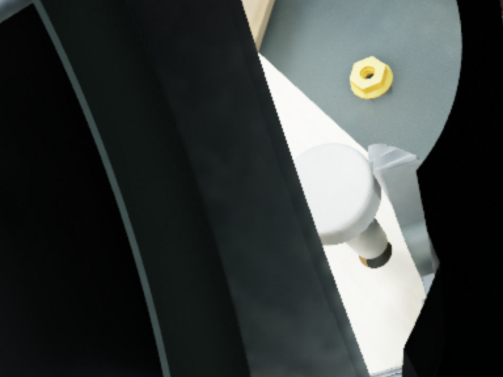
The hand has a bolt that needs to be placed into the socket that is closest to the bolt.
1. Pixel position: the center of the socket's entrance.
[375, 251]
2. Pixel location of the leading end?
[370, 242]
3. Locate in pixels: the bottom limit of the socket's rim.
[375, 268]
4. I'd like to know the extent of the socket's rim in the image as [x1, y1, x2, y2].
[358, 234, 392, 268]
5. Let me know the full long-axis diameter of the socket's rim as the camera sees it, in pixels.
35 px
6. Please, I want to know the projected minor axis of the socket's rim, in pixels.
33 px
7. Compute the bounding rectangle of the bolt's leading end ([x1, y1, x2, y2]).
[354, 226, 387, 259]
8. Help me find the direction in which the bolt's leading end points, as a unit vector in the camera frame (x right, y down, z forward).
[0.33, 0.54, 0.77]
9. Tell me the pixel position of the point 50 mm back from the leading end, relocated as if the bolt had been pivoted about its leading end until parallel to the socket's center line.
[327, 204]
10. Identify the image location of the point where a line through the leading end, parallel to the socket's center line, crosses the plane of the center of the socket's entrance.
[380, 251]
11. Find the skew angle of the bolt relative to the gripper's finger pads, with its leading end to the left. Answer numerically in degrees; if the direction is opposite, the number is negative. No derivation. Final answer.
-2
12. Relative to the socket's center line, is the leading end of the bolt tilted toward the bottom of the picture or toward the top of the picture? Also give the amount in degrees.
Down, 5°
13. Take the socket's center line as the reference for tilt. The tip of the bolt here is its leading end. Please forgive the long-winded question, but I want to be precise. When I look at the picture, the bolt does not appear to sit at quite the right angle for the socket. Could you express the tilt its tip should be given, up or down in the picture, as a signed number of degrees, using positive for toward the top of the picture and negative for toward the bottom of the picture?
+5°
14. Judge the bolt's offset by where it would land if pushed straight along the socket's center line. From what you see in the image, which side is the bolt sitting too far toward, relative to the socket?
The right
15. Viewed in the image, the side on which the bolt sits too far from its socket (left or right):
Right
